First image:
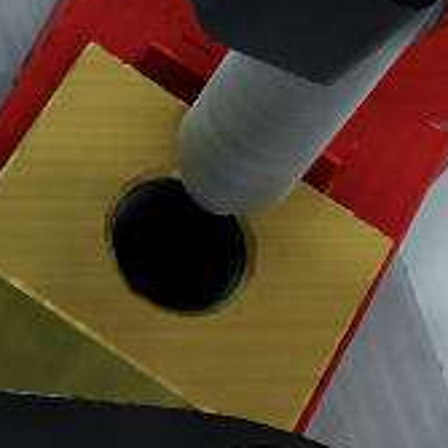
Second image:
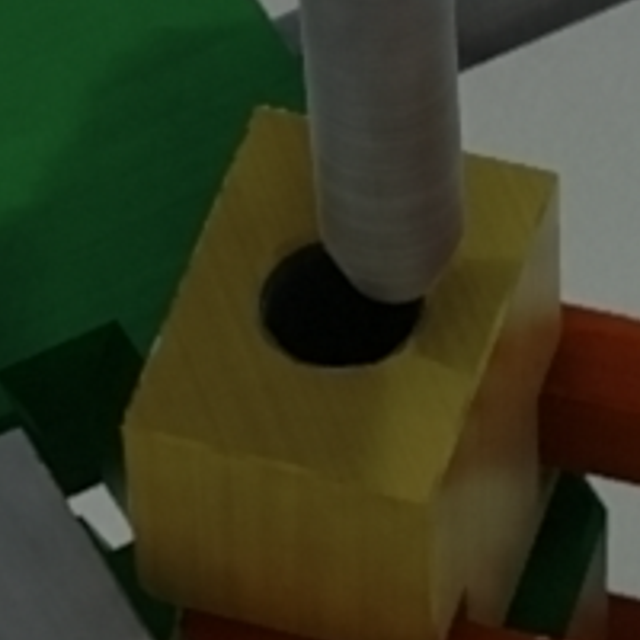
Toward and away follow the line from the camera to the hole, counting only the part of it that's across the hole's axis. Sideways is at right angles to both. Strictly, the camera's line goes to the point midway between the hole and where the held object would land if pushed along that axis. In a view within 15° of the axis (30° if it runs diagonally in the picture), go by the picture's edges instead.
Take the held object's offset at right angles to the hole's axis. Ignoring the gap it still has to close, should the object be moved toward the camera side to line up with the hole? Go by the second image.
No

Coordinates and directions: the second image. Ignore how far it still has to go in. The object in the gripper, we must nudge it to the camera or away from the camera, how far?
Away from the camera, 1 mm.

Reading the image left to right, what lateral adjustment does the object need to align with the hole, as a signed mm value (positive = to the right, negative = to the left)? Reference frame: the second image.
-3 mm

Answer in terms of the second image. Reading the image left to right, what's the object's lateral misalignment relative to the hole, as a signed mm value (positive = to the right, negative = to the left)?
+3 mm

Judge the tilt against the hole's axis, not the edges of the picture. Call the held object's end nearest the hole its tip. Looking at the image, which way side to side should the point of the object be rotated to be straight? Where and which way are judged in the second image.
Left
